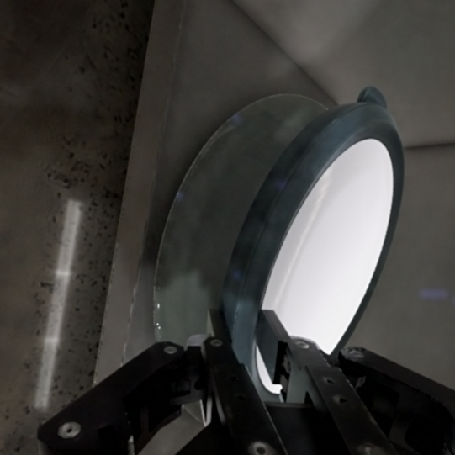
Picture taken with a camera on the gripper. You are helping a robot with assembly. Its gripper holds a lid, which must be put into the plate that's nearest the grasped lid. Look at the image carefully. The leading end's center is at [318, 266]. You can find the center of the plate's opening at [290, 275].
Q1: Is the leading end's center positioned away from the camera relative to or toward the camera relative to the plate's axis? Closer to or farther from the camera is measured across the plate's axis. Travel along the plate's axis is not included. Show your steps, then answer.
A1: Leading end at [318, 266], plate at [290, 275]
Gap along the axis ≈ 26.9 mm
Pushed straight in, it lands at [287, 261]
Its miss has a component of 6.4 px toward the camera
Scale that way ≈ 0.67 px/mm
Offset = 6.4 / 0.67 = 9.6 mm
Final answer: toward
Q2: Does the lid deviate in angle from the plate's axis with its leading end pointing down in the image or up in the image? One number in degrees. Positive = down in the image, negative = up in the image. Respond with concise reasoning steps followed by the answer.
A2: Leading end at [318, 266]
10 mm back along its center line: [331, 271]
If it were straight, that would be at [331, 269]
The difference has a component of 1.7 px down in the image
At about 1.4 px/mm, that's 1.7 / 1.4 = 1.2 mm
Its rear end leans asin(1.2 / 10) = 7° that way, so its leading end points up in the image
Final answer: -7
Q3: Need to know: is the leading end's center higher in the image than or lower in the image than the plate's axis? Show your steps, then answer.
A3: Leading end at [318, 266], plate at [290, 275]
Gap along the axis ≈ 26.9 mm
Pushed straight in, it lands at [287, 261]
Its miss has a component of 13.8 px up in the image
Scale that way ≈ 1.23 px/mm
Offset = 13.8 / 1.23 = 11.2 mm
Final answer: higher
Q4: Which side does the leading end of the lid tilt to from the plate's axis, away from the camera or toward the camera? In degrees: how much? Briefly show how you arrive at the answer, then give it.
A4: Leading end at [318, 266]
10 mm back along its center line: [331, 271]
If it were straight, that would be at [331, 269]
The difference has a component of 0.6 px away from the camera
At about 0.64 px/mm, that's 0.6 / 0.64 = 0.9 mm
Its rear end leans asin(0.9 / 10) = 5° that way, so its leading end points toward the camera
Final answer: toward, 5°
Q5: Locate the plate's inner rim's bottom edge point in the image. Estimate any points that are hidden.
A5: [257, 413]
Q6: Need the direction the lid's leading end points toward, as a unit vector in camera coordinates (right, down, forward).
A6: [-0.68, -0.34, 0.65]
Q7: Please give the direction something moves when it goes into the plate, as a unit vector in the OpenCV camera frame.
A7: [-0.63, -0.21, 0.74]
